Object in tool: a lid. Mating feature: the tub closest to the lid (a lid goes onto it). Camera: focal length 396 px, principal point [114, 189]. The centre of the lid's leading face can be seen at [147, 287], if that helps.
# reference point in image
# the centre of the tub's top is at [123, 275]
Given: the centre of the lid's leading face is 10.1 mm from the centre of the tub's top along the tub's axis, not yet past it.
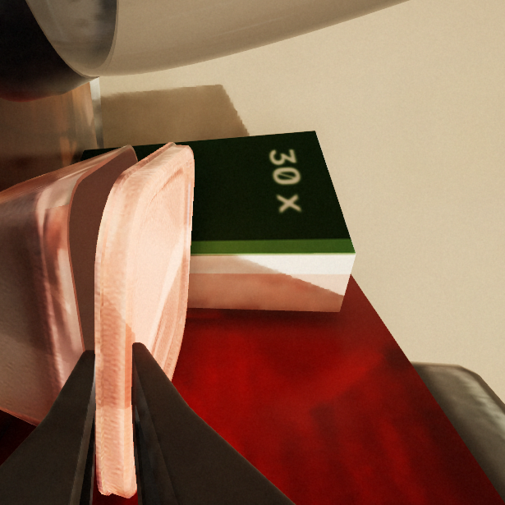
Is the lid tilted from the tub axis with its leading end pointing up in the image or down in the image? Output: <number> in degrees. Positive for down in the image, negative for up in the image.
-8

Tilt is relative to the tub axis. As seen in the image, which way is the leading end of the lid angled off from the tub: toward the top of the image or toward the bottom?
top
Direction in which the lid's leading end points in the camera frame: [-0.94, -0.09, 0.32]

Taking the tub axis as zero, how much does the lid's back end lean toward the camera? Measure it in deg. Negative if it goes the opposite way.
1

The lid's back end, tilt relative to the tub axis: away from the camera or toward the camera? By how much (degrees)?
Toward, 1 degree
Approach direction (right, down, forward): [-0.96, 0.05, 0.27]
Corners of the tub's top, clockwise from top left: [57, 188], [136, 138], [154, 315], [103, 491]
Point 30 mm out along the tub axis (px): [199, 275]

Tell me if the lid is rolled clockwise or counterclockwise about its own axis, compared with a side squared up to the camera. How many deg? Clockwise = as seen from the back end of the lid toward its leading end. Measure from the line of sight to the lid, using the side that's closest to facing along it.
Counterclockwise, 29 degrees

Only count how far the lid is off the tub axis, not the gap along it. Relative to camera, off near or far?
Near

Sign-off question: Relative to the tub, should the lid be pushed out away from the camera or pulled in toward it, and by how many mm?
Out away from the camera, 2.6 mm
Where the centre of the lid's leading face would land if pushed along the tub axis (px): [122, 287]
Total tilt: 8 degrees
